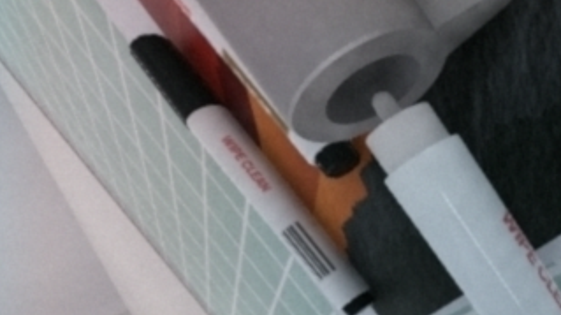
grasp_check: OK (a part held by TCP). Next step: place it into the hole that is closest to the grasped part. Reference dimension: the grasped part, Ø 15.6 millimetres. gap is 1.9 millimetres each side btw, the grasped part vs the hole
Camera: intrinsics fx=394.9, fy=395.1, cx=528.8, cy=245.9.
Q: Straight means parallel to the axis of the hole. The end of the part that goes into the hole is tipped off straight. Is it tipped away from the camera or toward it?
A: toward
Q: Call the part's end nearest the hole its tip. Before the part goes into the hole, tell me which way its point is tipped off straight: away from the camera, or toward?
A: Toward
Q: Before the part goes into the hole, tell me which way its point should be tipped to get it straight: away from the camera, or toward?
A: Away
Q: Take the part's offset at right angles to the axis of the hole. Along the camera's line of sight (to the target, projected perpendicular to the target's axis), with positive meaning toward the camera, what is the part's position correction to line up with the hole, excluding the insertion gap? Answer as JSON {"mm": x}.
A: {"mm": -3.4}
